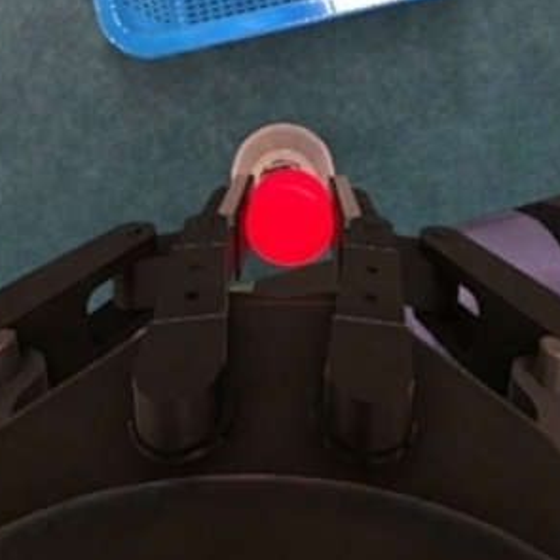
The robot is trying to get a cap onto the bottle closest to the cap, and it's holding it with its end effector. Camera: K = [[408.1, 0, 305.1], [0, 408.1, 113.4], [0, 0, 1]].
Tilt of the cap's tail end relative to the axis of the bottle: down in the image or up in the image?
down

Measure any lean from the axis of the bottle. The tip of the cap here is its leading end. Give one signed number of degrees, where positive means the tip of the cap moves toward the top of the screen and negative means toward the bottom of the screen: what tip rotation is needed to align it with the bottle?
-18.0

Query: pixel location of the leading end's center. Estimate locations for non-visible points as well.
(290, 204)

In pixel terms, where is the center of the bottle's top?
(283, 188)

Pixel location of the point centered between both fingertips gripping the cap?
(290, 205)

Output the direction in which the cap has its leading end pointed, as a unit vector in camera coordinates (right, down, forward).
[-0.03, -0.25, 0.97]

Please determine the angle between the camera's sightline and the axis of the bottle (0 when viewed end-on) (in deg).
6.8°

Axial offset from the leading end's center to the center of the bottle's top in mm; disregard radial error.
Hard to tell from nearly end-on: probably 19 to 38 mm. A look from the side would help.

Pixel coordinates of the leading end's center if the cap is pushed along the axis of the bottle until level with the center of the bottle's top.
(289, 193)

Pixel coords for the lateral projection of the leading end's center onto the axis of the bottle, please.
(282, 198)
